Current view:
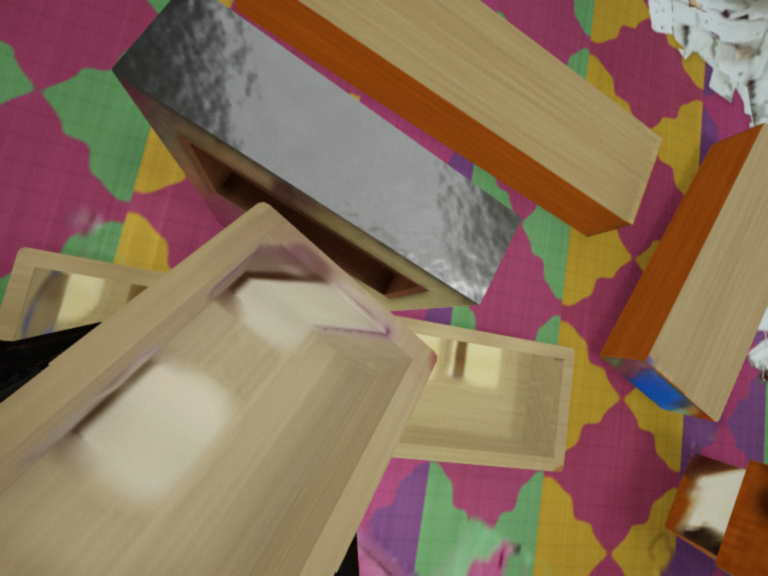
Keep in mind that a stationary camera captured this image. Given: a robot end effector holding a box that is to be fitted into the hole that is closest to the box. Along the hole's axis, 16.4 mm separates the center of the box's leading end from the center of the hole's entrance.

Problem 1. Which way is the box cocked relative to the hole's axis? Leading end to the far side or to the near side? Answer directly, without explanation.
Far side

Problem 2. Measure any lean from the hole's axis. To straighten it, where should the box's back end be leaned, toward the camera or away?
It should be leaned away from the camera.

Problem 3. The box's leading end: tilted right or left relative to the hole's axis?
Right

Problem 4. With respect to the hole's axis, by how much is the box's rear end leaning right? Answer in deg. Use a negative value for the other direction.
-9

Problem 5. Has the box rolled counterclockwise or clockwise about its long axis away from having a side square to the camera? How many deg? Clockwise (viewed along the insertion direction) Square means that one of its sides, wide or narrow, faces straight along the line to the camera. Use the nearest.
Clockwise, 5°

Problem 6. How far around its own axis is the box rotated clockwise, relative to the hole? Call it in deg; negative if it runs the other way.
3

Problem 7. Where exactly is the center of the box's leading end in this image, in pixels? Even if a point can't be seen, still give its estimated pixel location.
(332,302)

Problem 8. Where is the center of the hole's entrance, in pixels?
(307,234)

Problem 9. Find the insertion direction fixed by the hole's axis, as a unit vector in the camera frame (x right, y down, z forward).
[0.48, -0.85, 0.20]

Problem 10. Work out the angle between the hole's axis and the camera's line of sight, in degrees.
77°

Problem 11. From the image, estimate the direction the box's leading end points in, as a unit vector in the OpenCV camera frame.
[0.45, -0.65, 0.61]

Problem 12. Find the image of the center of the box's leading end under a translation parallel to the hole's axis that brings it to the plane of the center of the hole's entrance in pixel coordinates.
(354,263)
